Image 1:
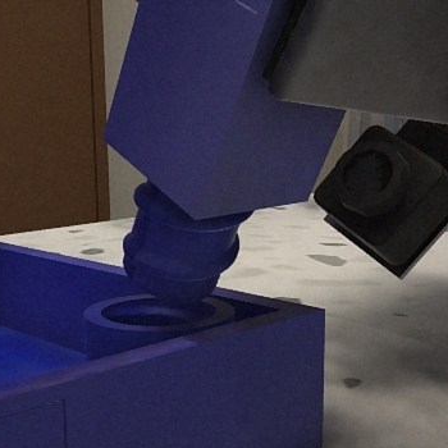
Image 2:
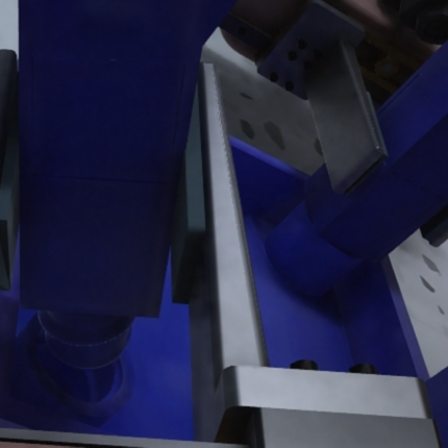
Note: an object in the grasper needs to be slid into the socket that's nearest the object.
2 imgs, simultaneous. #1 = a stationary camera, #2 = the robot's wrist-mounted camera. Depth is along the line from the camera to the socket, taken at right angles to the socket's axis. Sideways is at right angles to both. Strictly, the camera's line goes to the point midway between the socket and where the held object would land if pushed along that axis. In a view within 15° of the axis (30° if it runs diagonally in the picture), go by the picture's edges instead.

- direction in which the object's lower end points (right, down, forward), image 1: [-0.23, 0.79, 0.57]
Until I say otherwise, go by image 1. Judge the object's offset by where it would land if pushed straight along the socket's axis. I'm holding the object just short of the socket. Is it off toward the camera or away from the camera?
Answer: It's off toward the camera.
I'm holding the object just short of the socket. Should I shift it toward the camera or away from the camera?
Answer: I should shift it away from the camera.
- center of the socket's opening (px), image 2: (80, 358)
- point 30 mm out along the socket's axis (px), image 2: (144, 290)
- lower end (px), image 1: (168, 274)
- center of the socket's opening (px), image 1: (158, 310)
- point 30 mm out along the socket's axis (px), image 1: (154, 172)
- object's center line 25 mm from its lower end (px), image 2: (91, 266)
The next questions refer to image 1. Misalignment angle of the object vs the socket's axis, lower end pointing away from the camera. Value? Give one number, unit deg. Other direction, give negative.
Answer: 21
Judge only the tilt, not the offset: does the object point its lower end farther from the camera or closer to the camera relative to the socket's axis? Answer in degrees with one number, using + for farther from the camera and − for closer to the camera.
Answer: 21
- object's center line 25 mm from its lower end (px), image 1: (204, 172)
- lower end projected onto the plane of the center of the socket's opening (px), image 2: (69, 355)
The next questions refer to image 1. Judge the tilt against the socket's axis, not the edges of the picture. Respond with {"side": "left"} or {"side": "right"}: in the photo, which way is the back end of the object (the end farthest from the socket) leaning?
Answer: {"side": "right"}
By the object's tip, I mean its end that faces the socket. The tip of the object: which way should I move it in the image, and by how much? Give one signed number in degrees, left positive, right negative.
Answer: -17°
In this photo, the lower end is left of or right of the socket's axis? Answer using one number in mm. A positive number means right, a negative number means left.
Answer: 2.3
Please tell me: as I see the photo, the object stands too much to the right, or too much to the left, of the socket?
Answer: Too much to the right
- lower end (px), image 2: (86, 337)
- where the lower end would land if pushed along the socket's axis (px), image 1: (169, 313)
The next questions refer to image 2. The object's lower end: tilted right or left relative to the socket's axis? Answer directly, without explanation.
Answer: right
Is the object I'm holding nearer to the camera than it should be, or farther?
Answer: It's nearer than it should be.
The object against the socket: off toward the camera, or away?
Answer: toward the camera
